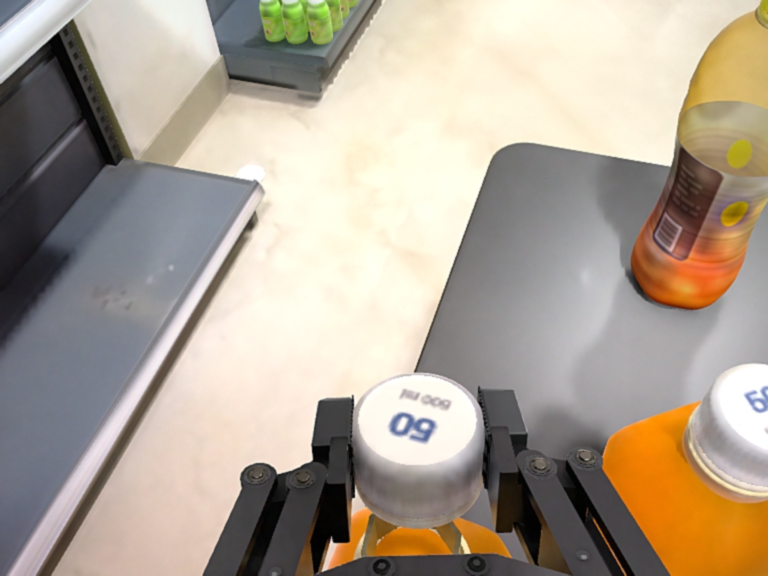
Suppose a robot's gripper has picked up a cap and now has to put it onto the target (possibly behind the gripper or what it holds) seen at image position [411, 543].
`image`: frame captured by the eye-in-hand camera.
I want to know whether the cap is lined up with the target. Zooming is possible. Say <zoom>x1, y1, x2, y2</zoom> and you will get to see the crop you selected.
<zoom>300, 326, 550, 576</zoom>
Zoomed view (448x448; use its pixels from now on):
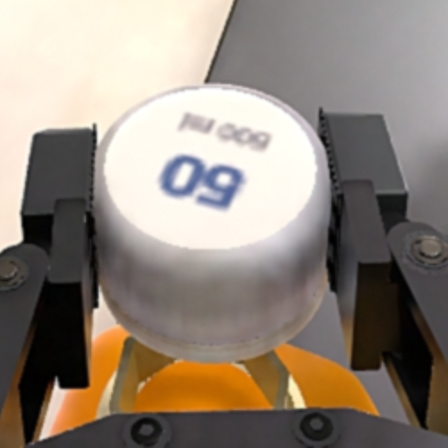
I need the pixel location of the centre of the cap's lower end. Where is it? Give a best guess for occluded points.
[212, 262]
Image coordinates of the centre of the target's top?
[199, 389]
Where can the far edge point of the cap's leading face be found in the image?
[208, 174]
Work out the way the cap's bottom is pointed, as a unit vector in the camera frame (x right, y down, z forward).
[0.04, 0.79, 0.61]
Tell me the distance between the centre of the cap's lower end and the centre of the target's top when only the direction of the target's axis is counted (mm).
16
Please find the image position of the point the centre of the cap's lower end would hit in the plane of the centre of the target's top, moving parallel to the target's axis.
[213, 307]
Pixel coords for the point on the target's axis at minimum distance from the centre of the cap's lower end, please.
[197, 348]
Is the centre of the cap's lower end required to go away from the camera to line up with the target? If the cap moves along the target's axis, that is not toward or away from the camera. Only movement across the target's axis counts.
No
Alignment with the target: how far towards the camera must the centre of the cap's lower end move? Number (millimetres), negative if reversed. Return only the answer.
12
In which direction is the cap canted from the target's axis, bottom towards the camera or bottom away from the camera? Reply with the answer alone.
Towards
